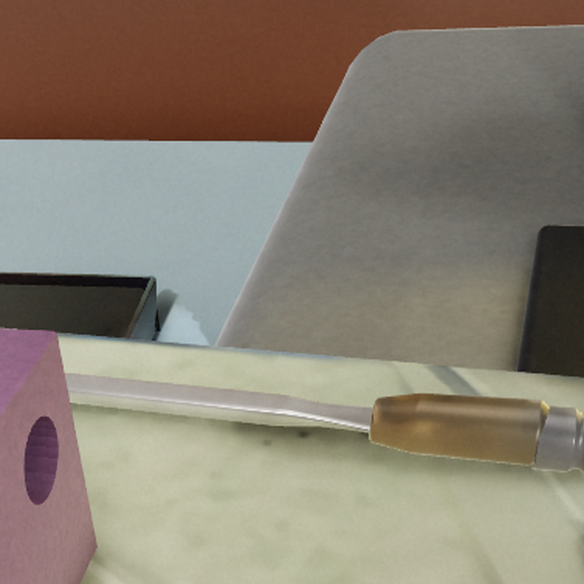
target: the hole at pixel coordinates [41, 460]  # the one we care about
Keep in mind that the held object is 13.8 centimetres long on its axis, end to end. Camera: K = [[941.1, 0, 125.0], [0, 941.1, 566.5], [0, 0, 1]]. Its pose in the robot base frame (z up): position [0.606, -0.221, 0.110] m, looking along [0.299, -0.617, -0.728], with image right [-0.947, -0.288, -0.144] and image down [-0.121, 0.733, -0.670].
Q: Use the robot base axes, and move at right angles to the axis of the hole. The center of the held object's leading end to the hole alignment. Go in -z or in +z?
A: -z
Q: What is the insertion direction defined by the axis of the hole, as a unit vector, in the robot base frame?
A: [1.00, 0.00, 0.00]
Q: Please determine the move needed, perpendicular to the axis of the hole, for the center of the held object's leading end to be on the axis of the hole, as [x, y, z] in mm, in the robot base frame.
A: [0.0, 11.3, -1.9]
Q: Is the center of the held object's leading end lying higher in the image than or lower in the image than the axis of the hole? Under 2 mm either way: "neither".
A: Higher
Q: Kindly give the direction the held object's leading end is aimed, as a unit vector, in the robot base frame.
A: [1.00, -0.01, -0.01]
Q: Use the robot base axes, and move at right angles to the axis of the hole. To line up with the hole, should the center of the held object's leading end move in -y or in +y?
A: +y
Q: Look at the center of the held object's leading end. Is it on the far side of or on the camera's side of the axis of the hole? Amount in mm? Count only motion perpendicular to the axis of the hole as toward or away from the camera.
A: Far side, 7.2 mm
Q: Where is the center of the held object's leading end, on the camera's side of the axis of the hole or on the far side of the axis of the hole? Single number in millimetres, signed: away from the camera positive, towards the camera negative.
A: 7.2
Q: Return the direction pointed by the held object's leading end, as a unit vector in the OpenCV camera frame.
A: [-0.94, -0.12, 0.31]
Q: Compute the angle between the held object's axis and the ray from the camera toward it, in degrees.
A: 85.5 degrees
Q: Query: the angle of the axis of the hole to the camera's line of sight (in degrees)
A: 66.9 degrees
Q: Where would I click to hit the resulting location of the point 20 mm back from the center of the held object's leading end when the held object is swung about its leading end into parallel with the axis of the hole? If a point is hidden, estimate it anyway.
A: x=539, y=432
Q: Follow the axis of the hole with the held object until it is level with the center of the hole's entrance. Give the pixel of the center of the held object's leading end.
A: x=66, y=397
